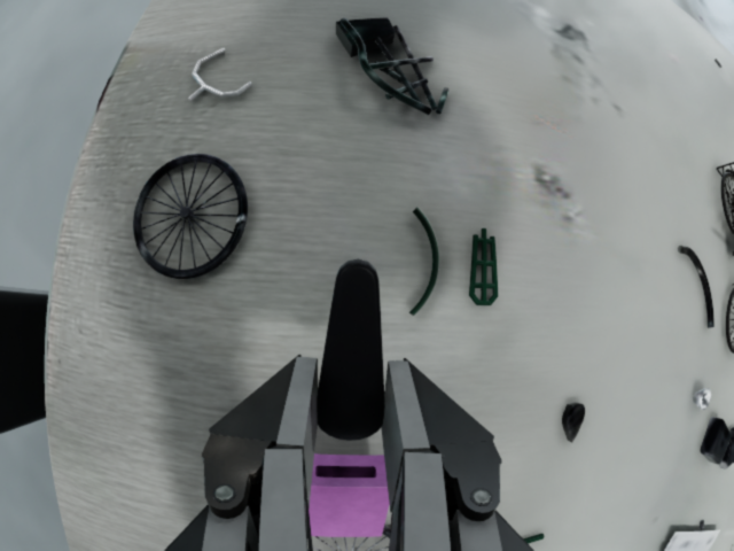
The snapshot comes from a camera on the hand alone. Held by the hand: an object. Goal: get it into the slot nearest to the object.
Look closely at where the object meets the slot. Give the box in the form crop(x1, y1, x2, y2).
crop(70, 121, 500, 551)
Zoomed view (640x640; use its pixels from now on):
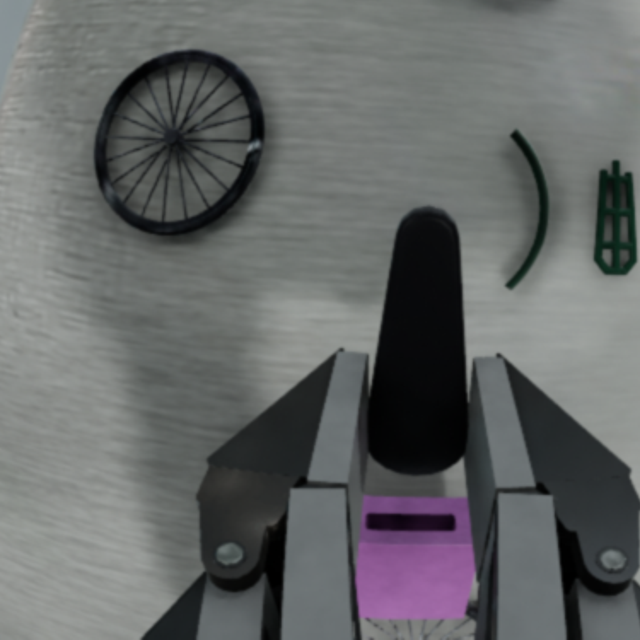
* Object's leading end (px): (415, 471)
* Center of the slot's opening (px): (410, 522)
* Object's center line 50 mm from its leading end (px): (423, 286)
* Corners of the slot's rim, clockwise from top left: (365, 512), (454, 514), (456, 531), (365, 529)
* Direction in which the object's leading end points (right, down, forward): [-0.06, 0.92, 0.39]
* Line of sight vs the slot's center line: 39 degrees
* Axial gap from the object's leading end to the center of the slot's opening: 29 mm
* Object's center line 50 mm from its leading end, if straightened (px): (430, 277)
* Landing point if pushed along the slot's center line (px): (409, 544)

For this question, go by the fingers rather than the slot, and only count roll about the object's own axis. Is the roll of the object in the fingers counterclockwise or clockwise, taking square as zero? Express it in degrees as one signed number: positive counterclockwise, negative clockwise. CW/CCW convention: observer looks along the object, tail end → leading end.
-1

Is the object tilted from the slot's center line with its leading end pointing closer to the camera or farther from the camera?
Farther

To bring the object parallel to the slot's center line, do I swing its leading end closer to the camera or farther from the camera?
Closer

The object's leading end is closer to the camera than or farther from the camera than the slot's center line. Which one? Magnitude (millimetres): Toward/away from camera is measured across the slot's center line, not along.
Closer, 8 mm

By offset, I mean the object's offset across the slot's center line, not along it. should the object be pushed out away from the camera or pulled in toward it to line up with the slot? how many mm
pushed out away from the camera, 8 mm
